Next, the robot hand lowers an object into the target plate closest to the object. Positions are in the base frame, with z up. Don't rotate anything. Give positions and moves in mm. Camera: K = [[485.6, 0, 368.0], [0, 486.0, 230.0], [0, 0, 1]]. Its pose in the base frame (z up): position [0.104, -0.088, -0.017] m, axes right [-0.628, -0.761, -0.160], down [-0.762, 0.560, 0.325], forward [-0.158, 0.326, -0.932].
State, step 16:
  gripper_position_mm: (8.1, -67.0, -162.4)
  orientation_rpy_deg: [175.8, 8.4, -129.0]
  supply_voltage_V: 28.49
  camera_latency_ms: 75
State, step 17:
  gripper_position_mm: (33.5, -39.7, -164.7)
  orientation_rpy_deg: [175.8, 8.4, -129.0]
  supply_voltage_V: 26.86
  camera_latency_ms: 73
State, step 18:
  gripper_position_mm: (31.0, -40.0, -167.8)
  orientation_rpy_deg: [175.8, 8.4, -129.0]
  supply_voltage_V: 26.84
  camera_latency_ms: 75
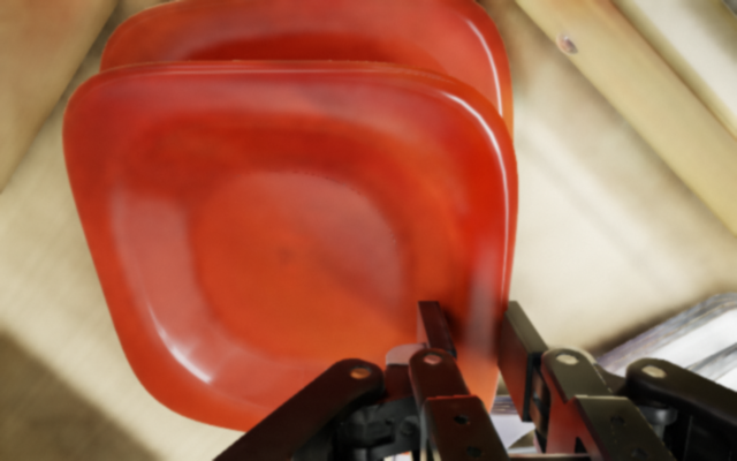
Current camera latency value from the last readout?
75 ms
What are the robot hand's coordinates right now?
(31.0, -40.0, -167.8)
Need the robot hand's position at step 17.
(33.5, -39.7, -164.7)
